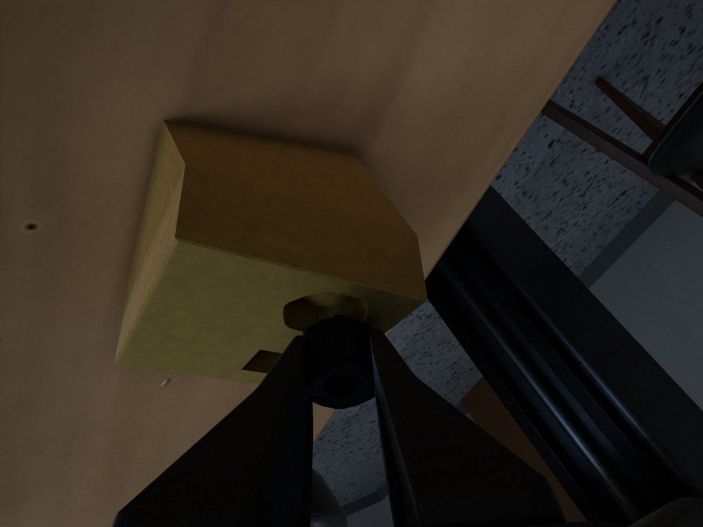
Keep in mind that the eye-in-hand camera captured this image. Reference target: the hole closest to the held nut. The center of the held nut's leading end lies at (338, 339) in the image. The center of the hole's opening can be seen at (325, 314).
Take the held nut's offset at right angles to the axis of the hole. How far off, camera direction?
6.4 mm too far from the camera.
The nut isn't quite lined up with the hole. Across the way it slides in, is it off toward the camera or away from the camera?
away
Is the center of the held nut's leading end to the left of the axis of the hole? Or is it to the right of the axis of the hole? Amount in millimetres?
3.3 mm right
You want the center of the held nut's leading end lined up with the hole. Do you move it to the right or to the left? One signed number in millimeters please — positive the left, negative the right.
3.3
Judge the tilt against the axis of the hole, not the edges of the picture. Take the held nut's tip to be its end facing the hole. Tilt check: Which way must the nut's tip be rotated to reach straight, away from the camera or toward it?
The tip must be rotated 16° toward the camera.
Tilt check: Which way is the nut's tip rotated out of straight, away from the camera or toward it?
The tip is rotated 16° away from the camera.
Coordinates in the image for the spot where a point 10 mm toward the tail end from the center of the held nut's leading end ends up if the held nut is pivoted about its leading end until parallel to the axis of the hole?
(340, 373)
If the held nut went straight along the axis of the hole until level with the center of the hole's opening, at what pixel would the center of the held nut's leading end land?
(338, 325)
